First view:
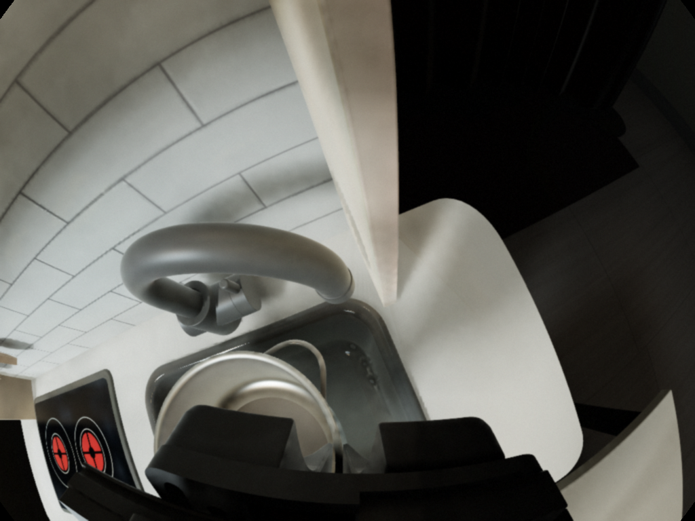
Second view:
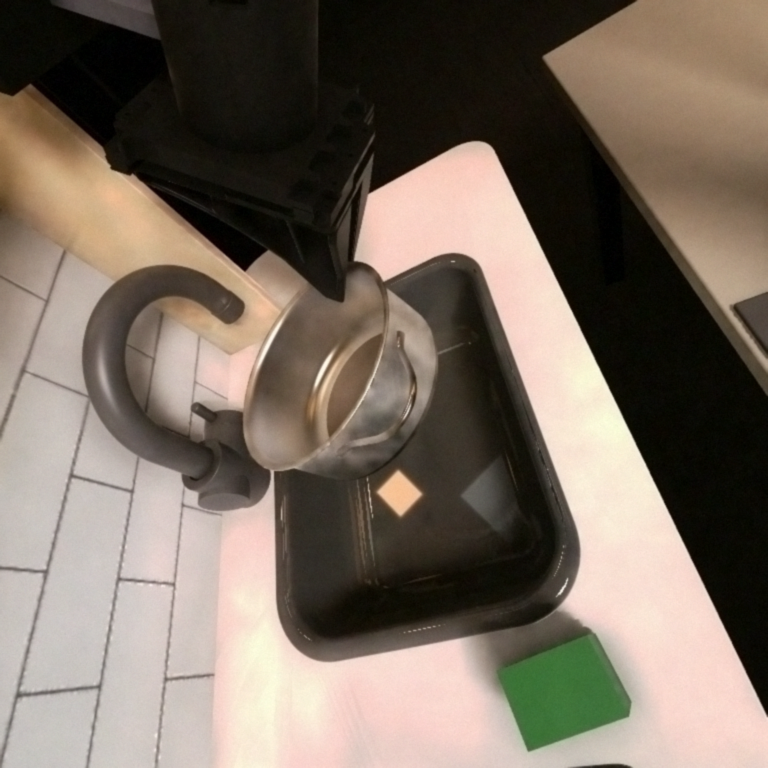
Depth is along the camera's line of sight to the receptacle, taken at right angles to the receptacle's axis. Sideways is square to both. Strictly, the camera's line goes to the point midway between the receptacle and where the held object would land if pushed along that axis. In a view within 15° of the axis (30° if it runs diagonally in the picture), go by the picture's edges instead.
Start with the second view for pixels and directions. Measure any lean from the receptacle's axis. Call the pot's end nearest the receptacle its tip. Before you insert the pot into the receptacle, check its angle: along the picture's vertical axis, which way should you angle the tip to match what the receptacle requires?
Down

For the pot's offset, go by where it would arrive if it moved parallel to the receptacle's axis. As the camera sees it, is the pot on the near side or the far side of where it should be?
the far side

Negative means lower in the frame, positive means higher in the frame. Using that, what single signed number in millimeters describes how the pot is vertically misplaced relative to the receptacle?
+11 mm

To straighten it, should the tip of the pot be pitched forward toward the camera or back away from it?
The tip should be pitched back away from the camera.

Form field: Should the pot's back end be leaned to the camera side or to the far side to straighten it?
The back end should be leaned 13° to the camera side.

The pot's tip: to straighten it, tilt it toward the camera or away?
Away, by 13°.
